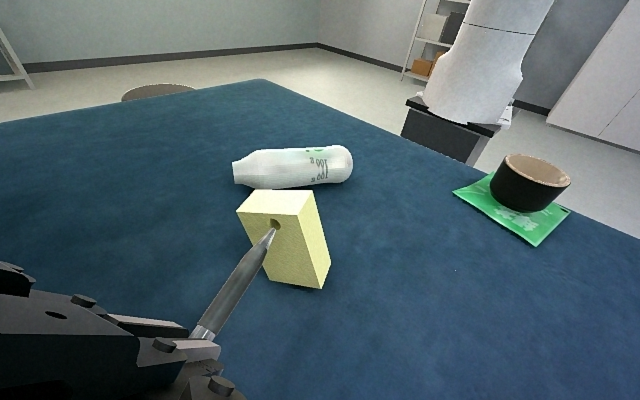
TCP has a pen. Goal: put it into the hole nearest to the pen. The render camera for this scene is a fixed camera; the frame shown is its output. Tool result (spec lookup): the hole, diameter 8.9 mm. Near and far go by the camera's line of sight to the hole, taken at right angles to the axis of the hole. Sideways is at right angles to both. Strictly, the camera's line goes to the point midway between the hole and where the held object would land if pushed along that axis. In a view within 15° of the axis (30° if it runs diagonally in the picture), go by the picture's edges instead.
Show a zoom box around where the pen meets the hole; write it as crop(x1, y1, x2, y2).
crop(220, 180, 320, 280)
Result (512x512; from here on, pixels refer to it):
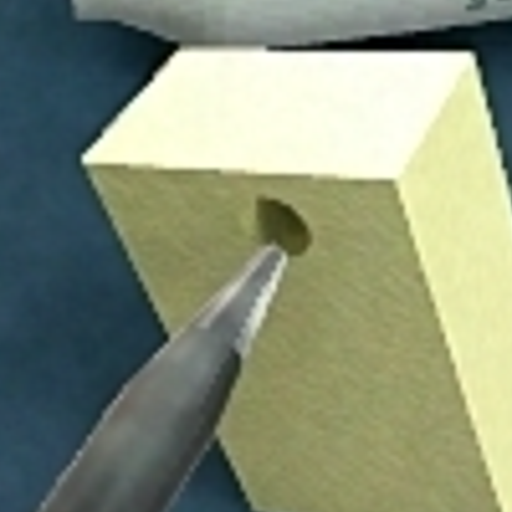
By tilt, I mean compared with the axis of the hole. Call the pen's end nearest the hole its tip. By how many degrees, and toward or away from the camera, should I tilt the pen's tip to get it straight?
7 degrees, away from the camera.
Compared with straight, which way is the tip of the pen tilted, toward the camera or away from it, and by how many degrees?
Toward the camera, 7°
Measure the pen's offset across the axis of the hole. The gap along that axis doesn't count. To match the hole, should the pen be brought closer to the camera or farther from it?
Farther
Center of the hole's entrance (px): [274, 227]
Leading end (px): [275, 253]
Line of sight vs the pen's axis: 60°
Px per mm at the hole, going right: 9.1
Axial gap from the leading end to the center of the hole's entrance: 6 mm
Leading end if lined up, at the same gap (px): [250, 261]
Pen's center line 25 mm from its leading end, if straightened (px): [152, 437]
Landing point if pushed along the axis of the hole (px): [298, 218]
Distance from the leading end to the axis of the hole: 4 mm
